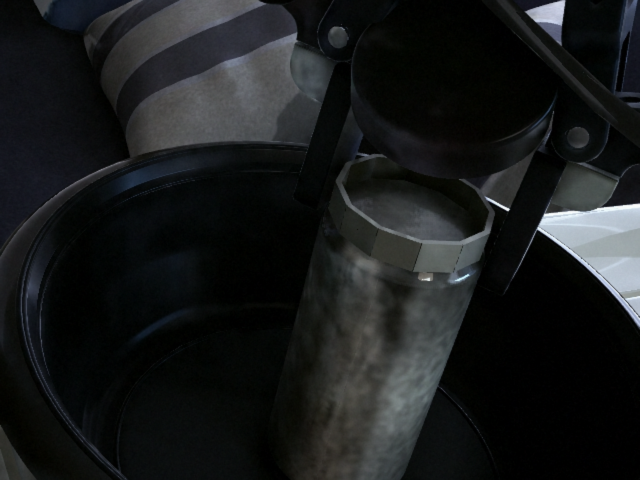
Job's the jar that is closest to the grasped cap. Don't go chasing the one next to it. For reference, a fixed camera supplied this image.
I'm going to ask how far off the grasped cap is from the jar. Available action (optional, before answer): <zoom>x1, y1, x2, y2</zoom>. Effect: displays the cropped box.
<zoom>270, 0, 610, 340</zoom>
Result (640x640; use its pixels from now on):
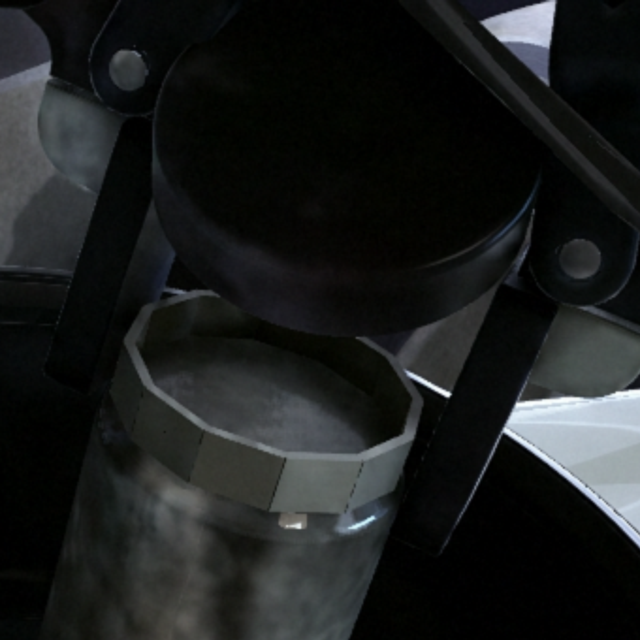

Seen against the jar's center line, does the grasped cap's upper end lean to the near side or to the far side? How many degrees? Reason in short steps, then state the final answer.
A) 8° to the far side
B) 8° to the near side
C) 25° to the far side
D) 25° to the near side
If it were straight, the grasped cap would be seen about 66° from end-on
It's seen about 41° from end-on
Its upper end leans 66 - 41 = 25° to the near side, so its bottom points to the far side
Answer: D

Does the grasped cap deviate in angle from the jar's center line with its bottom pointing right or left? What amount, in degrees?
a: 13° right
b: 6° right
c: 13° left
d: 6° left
b

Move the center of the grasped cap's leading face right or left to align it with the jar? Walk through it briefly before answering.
Bottom at x=340, y=185, jar at x=275, y=370
Gap along the axis ≈ 25.7 mm
Pushed straight on, it lands at x=281, y=366
Its miss has a component of 5.2 px right
Scale that way ≈ 8.0 px/mm
Offset = 5.2 / 8.0 = 0.6 mm
Answer: Left

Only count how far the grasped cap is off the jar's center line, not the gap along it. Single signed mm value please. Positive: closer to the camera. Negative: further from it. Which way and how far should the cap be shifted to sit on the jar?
1.5

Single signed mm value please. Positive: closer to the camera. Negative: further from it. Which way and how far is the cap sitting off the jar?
-1.5

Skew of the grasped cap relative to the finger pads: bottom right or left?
Right
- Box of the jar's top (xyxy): [125, 290, 421, 460]
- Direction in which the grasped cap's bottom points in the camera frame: [0.00, 0.53, 0.85]
